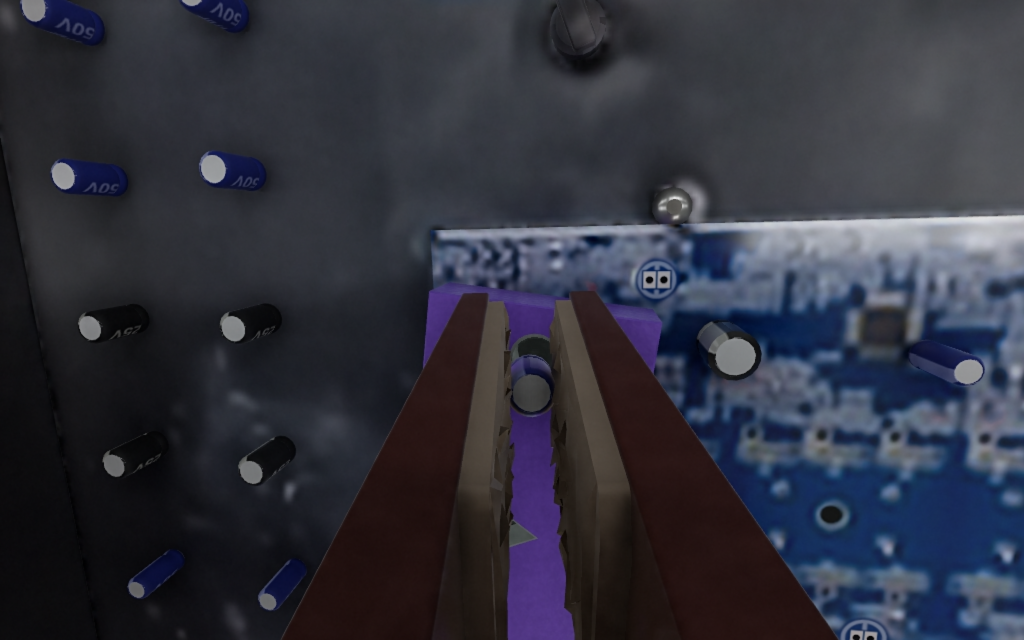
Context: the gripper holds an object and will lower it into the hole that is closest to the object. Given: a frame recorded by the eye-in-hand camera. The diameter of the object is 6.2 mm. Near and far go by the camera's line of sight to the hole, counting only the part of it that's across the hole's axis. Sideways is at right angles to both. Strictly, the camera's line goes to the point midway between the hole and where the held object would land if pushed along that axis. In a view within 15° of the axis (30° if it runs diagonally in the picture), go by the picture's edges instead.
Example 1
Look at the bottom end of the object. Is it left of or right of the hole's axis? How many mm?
0.1 mm right
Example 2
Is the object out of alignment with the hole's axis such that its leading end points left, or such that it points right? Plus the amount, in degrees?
5 deg left
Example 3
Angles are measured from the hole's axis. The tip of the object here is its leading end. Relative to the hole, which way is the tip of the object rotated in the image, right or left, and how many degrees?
Left, 5 degrees
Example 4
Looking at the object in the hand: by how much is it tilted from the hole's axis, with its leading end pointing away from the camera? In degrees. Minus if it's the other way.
+8
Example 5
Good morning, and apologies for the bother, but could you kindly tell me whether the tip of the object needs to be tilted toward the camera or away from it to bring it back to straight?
Toward
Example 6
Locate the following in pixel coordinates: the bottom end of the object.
[529, 375]
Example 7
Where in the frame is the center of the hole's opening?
[535, 359]
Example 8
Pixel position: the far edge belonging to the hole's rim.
[526, 380]
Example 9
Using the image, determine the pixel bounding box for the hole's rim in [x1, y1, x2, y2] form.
[512, 337, 558, 382]
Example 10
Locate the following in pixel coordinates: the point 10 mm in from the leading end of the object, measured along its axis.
[531, 391]
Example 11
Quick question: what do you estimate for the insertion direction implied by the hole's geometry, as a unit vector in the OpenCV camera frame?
[0.15, -0.18, 0.97]
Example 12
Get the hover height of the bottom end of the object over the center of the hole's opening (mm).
8.7
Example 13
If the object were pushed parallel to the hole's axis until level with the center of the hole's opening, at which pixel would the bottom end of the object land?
[536, 360]
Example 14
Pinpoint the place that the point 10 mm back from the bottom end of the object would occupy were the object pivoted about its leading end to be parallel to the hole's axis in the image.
[520, 398]
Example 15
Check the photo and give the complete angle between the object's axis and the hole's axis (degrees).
9
